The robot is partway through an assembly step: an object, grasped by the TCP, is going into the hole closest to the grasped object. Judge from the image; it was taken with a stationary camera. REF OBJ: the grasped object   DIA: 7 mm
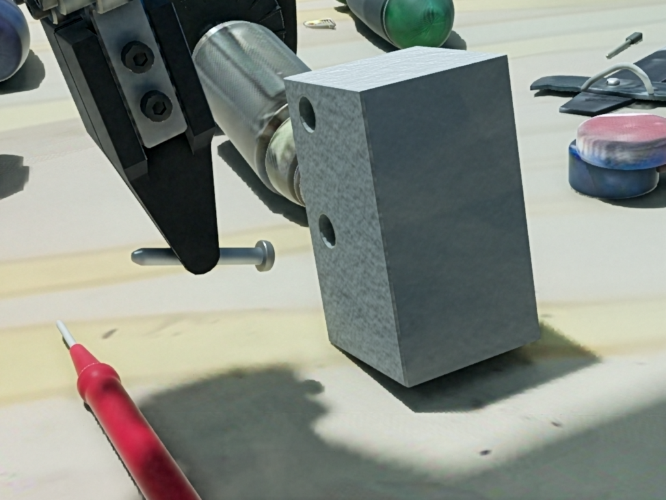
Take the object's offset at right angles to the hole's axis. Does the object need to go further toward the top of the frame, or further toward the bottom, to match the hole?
Further toward the top

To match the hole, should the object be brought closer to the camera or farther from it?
Farther

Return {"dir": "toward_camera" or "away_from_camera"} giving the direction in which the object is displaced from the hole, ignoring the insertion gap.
{"dir": "toward_camera"}

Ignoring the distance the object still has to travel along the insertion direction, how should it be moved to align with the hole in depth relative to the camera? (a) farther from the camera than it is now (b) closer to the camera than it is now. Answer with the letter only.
a

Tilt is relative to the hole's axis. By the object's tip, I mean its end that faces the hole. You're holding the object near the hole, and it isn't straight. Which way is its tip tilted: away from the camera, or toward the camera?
away

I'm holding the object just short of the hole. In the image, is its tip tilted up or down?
Down
